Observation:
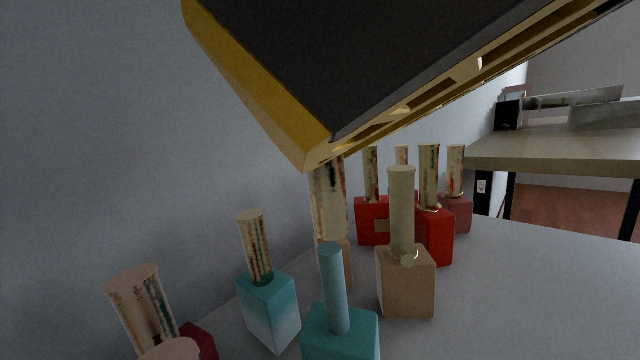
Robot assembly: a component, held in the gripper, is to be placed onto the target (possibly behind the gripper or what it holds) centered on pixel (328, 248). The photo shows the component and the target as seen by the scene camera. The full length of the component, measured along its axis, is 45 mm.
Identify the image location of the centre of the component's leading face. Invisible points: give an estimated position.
(331, 231)

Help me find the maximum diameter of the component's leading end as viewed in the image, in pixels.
34 px

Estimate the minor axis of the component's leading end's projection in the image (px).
18 px

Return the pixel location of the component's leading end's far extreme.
(330, 222)

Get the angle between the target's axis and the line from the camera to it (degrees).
56°

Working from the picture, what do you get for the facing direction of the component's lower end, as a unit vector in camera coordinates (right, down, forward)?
[0.11, 0.95, 0.28]

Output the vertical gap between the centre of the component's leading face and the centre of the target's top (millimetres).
7 mm

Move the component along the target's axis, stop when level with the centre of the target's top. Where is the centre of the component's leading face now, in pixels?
(333, 247)

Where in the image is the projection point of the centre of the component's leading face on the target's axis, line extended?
(326, 231)

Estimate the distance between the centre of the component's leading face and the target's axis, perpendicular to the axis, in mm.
2 mm
